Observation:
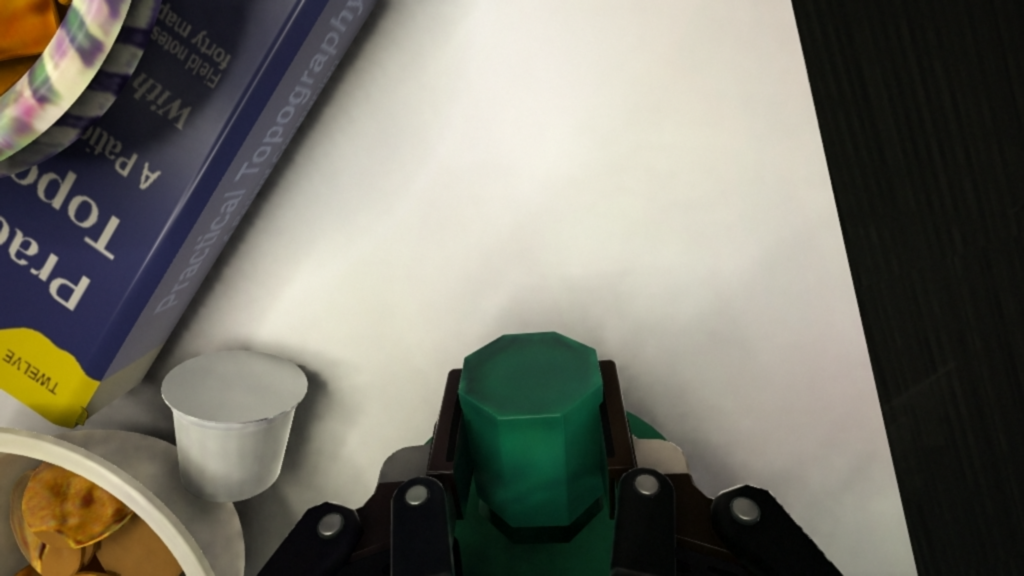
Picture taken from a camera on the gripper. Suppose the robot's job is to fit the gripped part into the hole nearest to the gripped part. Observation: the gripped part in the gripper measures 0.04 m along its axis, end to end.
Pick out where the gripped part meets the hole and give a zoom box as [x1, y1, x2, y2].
[340, 216, 700, 576]
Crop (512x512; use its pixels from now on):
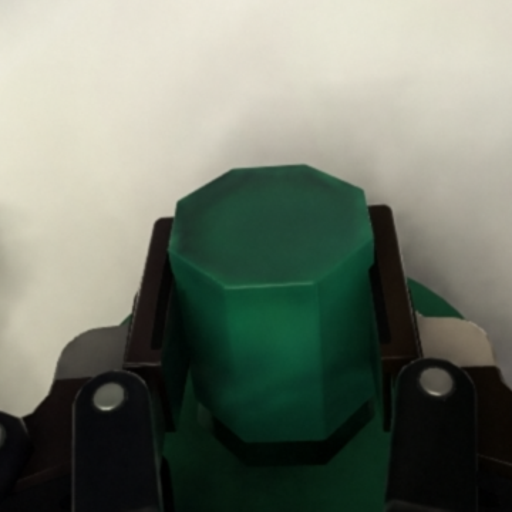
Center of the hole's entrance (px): (284, 389)
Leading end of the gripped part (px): (283, 368)
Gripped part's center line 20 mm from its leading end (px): (275, 295)
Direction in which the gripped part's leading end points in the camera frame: [0.10, 0.89, 0.45]
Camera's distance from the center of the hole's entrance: 17.9 cm
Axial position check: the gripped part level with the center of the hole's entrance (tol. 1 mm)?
No
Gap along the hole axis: 9.7 mm
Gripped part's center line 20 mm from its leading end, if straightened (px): (275, 296)
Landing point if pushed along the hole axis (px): (287, 399)
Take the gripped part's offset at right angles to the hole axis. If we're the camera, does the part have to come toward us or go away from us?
away from us
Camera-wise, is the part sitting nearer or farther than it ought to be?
nearer
